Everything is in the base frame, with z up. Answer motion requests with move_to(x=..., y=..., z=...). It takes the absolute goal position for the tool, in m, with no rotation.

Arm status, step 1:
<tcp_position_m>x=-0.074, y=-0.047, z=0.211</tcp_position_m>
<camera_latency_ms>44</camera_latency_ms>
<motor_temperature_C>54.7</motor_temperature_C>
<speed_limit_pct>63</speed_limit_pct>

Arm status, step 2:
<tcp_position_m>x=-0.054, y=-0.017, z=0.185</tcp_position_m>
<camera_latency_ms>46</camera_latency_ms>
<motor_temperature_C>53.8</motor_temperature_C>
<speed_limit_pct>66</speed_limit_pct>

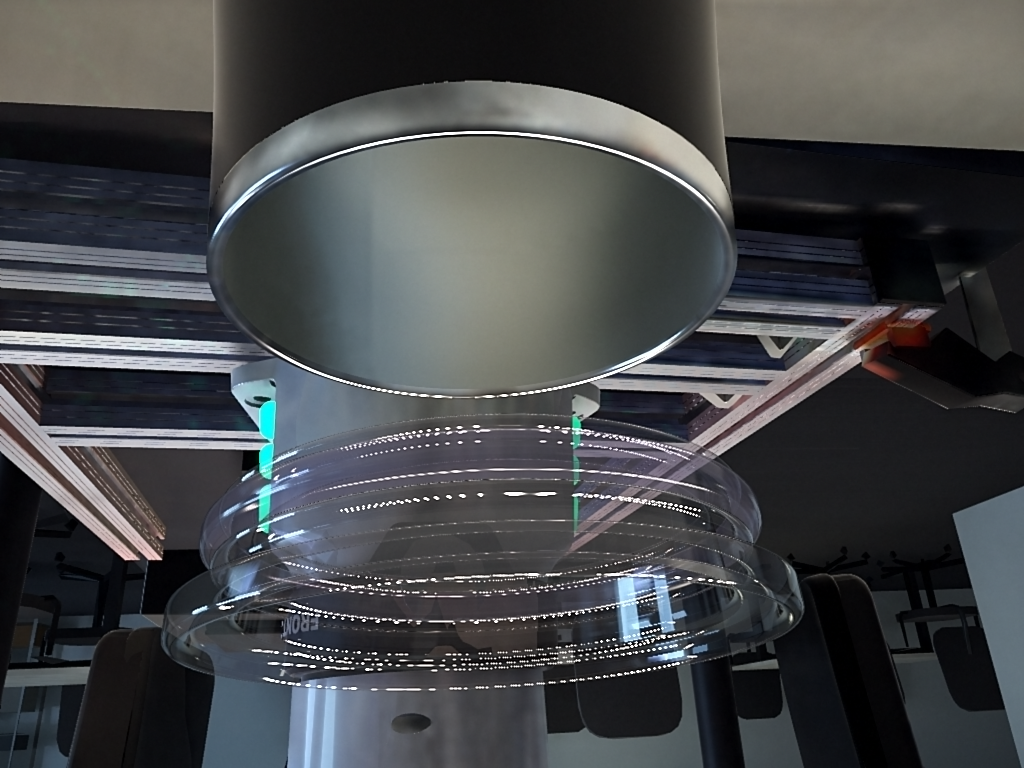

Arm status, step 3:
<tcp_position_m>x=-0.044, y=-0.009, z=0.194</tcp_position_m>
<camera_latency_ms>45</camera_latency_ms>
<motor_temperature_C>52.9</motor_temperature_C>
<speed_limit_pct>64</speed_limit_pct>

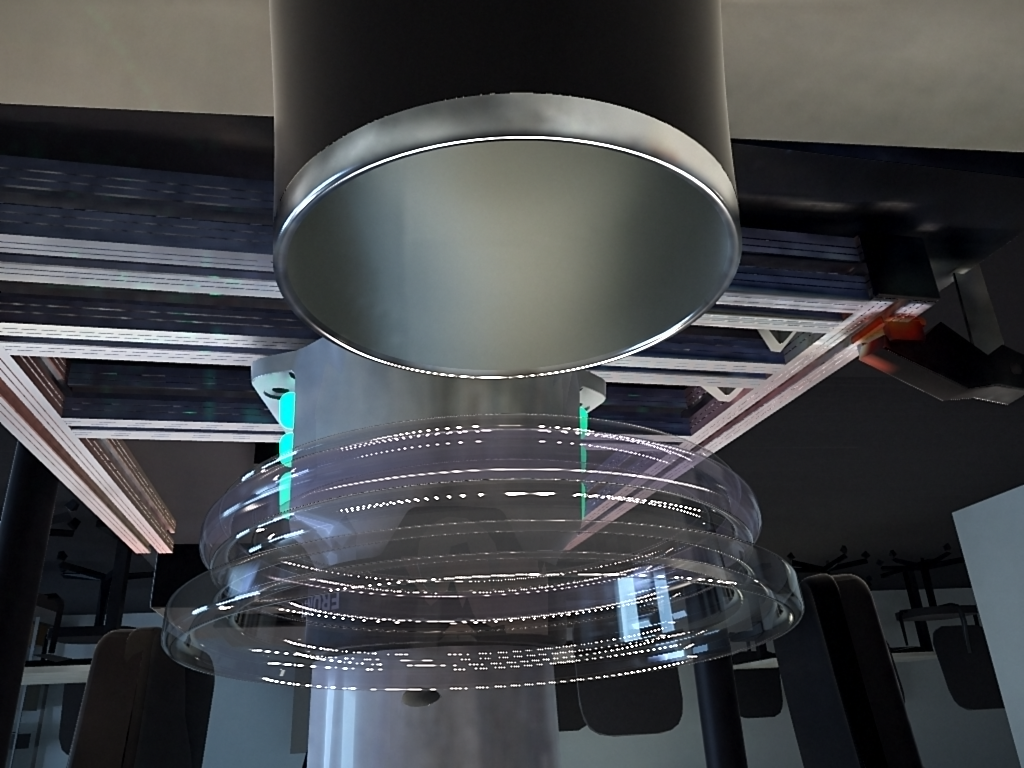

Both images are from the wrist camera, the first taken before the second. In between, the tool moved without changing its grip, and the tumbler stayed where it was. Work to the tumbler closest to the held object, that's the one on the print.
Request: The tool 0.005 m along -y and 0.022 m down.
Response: move_to(x=-0.044, y=-0.014, z=0.172)
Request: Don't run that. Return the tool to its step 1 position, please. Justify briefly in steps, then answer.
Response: Now at x=-0.044, y=-0.009, z=0.194
Move by x=-0.030, y=-0.038, z=0.017
x: -0.044 - 0.030 = -0.074
y: -0.009 - 0.038 = -0.047
z: 0.194 + 0.017 = 0.211
Final answer: move_to(x=-0.074, y=-0.047, z=0.211)
